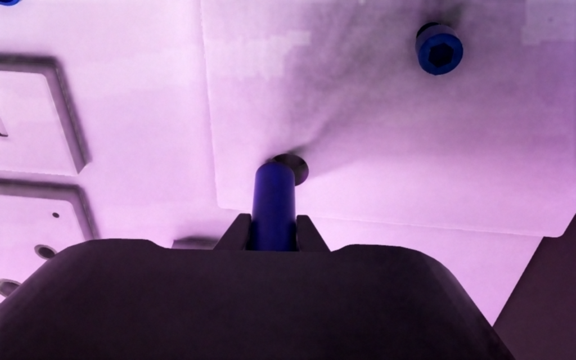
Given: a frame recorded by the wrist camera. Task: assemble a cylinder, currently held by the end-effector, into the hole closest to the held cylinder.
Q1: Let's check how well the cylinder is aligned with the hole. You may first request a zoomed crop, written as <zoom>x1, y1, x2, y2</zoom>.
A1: <zoom>180, 110, 330, 260</zoom>
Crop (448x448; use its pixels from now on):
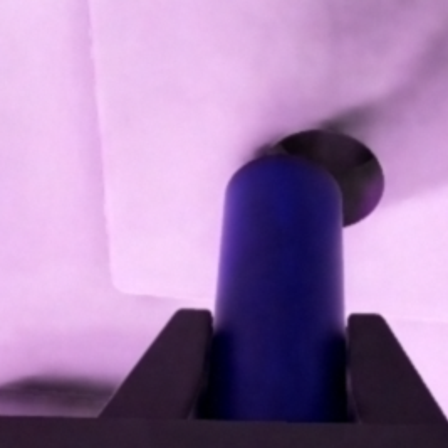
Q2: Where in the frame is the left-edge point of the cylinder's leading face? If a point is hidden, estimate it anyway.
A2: [224, 192]
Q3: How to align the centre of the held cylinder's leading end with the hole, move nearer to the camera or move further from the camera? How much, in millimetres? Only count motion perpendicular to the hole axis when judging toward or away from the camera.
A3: Nearer, 2.6 mm
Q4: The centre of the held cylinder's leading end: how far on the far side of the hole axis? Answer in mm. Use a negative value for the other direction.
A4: 2.6
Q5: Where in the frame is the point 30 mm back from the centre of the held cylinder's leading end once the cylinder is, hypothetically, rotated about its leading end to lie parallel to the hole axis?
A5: [254, 354]
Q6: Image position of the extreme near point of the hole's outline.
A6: [331, 131]
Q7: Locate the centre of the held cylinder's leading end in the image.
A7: [283, 199]
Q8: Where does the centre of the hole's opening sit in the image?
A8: [322, 181]
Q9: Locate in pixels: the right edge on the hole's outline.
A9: [383, 191]
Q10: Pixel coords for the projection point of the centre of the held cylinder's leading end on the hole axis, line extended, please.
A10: [321, 190]
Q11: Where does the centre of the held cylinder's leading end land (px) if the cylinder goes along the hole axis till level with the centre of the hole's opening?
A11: [285, 190]
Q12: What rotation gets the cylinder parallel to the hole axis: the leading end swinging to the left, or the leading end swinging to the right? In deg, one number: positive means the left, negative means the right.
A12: -4.8
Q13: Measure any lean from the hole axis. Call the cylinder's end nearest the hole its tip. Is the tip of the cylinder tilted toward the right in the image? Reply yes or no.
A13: no
